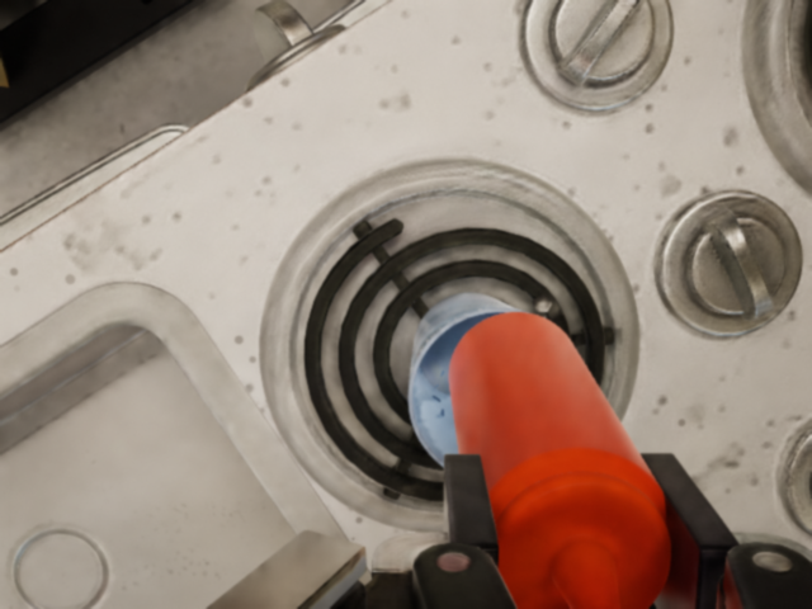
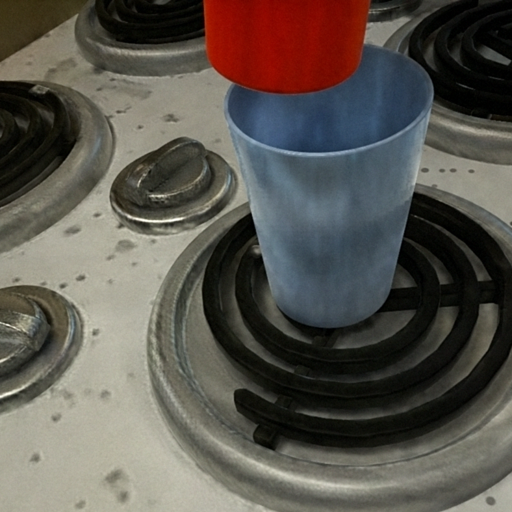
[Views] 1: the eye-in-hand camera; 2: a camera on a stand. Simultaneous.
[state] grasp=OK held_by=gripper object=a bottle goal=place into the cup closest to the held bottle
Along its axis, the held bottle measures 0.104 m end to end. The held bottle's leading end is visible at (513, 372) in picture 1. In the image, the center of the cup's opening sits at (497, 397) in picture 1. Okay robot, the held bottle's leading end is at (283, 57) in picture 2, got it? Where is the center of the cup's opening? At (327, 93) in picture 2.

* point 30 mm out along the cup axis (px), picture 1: (519, 427)
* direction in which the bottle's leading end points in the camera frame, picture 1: [-0.01, -0.27, 0.96]
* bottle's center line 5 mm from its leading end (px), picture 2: (284, 34)
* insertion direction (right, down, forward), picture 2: [0.12, 0.63, 0.76]
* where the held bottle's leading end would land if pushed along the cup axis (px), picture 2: (288, 101)
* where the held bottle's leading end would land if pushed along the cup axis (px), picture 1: (506, 364)
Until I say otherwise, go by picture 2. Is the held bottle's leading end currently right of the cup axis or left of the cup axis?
left
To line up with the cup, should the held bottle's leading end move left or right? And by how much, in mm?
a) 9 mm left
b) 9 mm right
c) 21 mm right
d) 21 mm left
b
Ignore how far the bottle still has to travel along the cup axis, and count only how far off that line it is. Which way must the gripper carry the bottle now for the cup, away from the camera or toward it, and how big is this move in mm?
Away from the camera, 2 mm.
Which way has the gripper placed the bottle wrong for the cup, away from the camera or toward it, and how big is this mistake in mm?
Toward the camera, 2 mm.
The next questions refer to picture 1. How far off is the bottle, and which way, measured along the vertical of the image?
9 mm toward the top
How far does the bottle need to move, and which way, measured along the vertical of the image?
9 mm toward the bottom
